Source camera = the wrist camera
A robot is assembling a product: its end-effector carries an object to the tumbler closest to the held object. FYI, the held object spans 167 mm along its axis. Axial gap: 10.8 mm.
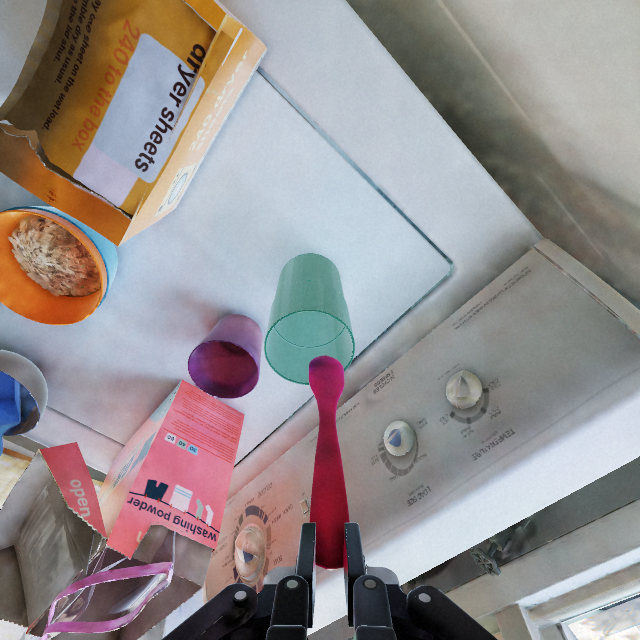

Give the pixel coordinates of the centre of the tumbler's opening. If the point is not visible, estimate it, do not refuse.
(309, 349)
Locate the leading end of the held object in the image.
(326, 356)
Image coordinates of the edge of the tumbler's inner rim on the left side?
(266, 350)
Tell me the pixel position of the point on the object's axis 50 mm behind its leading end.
(327, 396)
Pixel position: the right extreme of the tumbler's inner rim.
(352, 348)
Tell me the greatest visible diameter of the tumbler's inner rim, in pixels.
87 px
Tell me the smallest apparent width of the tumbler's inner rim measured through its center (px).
71 px
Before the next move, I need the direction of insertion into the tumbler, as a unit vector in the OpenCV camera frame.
[-0.02, -0.51, 0.86]
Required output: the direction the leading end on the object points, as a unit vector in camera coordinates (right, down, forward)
[0.00, -0.48, 0.88]
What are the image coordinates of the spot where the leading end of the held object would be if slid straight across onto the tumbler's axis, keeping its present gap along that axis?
(309, 357)
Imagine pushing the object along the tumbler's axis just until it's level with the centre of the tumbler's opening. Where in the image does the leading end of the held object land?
(325, 349)
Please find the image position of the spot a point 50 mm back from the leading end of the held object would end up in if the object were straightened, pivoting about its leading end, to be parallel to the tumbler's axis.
(328, 397)
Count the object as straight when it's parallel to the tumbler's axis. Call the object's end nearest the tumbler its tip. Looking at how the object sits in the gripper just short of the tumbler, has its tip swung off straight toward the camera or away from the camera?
Its tip has swung 1.9° away from the camera.
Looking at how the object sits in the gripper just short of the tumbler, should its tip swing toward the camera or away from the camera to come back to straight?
Its tip should swing 1.9° toward the camera.
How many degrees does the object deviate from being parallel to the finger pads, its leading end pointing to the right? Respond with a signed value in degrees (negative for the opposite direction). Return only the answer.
-1.7
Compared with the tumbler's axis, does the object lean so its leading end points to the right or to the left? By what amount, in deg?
right, 0.8 degrees
